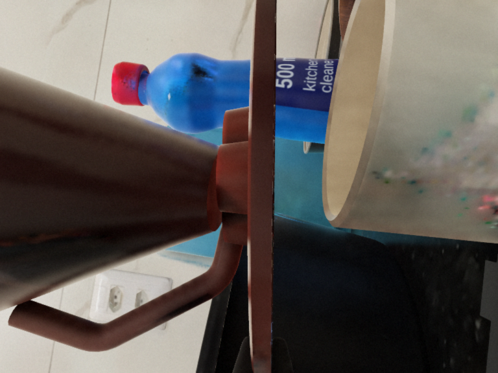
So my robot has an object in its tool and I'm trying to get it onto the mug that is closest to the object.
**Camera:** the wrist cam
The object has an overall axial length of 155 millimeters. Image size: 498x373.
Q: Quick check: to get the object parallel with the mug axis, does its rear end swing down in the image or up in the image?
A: up
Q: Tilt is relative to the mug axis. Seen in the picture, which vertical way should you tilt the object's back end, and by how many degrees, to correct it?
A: Up, 6.9°
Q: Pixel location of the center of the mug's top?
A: (345, 103)
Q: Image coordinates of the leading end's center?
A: (274, 176)
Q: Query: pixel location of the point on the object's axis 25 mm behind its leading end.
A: (206, 175)
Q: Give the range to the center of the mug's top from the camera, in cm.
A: 13.2 cm
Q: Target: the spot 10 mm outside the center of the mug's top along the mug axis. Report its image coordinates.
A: (316, 99)
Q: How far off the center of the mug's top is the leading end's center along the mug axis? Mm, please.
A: 21.0 mm
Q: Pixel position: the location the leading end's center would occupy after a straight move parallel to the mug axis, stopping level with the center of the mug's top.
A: (331, 184)
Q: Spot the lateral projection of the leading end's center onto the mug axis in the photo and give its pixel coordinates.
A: (285, 96)
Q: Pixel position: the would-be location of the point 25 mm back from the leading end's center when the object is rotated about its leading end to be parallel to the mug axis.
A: (206, 167)
